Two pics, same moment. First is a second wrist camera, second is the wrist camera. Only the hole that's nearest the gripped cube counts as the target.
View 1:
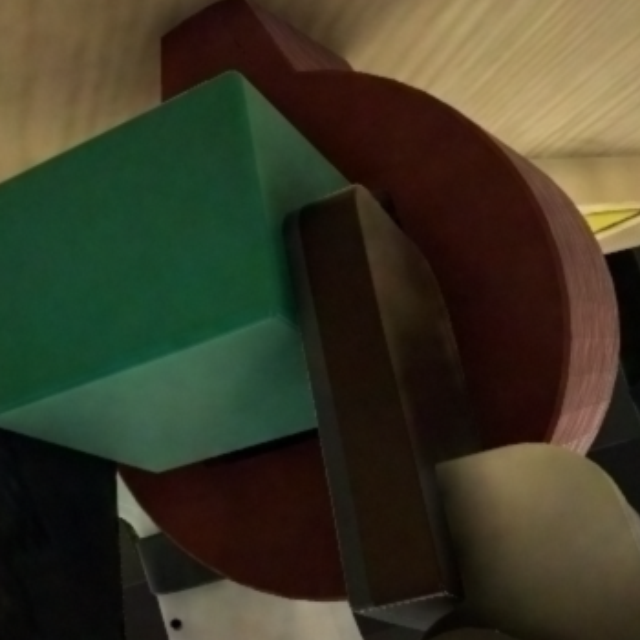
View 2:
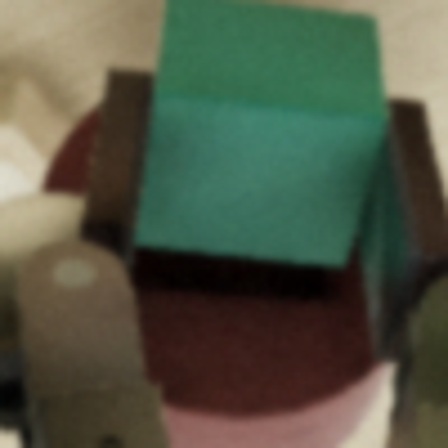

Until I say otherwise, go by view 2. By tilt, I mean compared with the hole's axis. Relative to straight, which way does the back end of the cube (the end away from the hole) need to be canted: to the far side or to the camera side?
Camera side
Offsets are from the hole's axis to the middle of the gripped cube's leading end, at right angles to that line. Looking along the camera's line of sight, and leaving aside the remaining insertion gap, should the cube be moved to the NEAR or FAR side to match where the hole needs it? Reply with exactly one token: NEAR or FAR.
FAR
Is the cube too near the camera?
Yes
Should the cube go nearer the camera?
No
